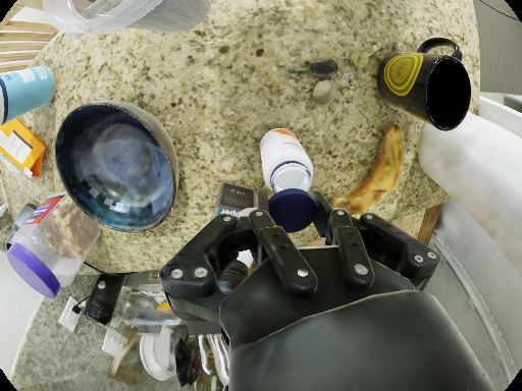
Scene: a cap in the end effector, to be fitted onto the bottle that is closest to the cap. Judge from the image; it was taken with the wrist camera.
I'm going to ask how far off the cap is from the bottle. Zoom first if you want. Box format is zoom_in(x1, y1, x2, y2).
zoom_in(220, 130, 330, 240)
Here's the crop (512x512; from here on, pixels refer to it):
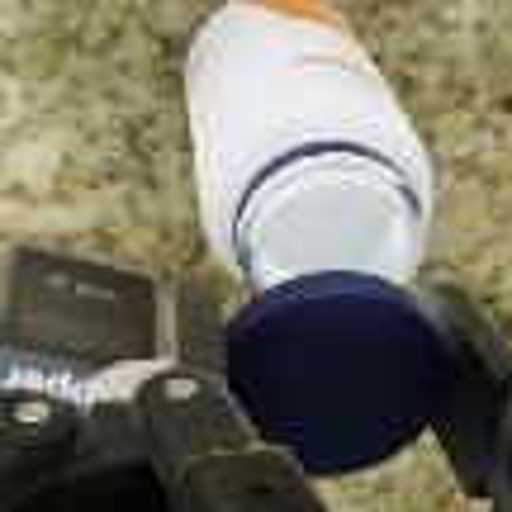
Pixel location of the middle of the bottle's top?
(336, 257)
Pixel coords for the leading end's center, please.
(326, 368)
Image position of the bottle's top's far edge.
(355, 323)
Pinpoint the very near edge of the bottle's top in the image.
(315, 183)
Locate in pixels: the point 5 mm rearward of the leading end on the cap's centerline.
(331, 388)
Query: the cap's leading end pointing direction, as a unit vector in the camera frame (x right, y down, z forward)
[-0.04, -0.57, 0.82]
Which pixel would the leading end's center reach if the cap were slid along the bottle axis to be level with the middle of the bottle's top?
(297, 257)
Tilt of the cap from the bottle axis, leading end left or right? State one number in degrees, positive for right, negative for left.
1
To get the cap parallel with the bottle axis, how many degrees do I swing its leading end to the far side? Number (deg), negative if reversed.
1
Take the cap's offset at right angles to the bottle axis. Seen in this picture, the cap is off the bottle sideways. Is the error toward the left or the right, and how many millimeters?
Toward the left, 7 mm
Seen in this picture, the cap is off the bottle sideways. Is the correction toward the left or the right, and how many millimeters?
Toward the right, 7 mm
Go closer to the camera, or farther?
Farther.
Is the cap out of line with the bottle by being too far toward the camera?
Yes
